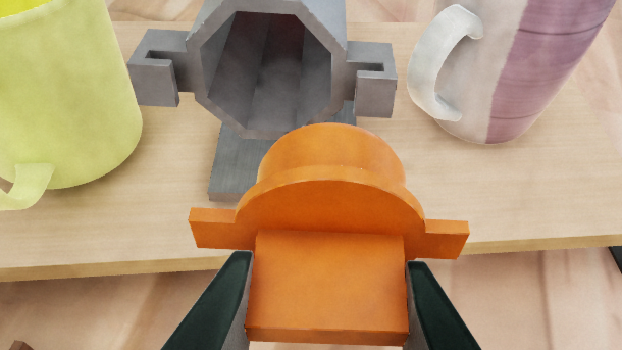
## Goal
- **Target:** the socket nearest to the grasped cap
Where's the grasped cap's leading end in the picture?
[332, 172]
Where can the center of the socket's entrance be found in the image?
[268, 77]
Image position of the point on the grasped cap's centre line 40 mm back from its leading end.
[327, 311]
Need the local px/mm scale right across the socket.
3.2
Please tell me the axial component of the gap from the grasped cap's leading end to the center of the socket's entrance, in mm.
39 mm
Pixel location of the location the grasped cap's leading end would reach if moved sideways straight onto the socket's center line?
[254, 153]
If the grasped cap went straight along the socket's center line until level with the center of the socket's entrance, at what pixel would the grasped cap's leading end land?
[332, 94]
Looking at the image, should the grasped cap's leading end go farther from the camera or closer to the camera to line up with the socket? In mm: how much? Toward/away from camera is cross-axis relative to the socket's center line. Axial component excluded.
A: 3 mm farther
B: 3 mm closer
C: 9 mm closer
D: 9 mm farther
B
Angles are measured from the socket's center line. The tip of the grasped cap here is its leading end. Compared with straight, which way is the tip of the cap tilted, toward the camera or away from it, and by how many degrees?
Toward the camera, 9°
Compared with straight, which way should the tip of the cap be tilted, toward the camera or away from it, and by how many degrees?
Away from the camera, 9°
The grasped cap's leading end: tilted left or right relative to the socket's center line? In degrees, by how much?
0°
